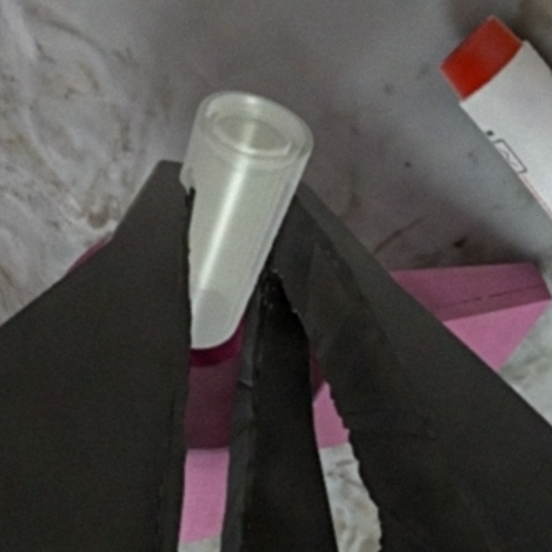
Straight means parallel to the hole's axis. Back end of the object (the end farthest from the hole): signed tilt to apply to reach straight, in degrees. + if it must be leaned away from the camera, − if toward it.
-2.2°
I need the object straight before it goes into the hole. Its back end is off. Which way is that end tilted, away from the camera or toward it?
Away from the camera.
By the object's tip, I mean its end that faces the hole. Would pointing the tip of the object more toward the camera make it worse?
Yes
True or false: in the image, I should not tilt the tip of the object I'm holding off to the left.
True
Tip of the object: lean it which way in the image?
Right
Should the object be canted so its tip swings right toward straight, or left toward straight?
Right
